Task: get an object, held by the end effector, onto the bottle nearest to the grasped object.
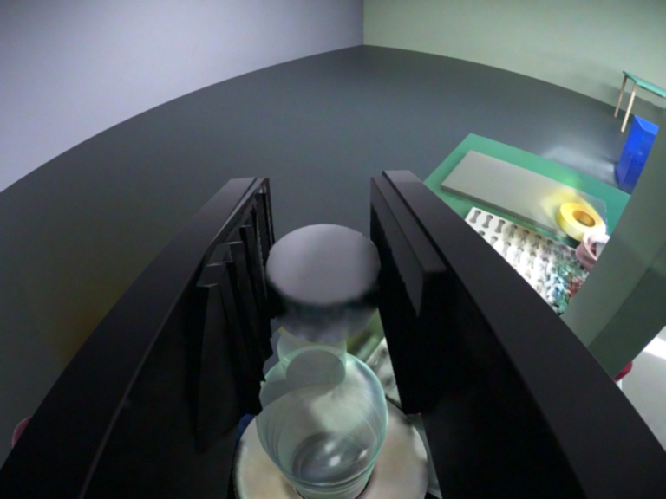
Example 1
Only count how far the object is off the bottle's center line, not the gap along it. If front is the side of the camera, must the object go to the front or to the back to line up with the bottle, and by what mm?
To the back, 7 mm.

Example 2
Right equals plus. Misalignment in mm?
5 mm

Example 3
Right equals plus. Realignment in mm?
-5 mm

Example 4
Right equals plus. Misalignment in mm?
5 mm
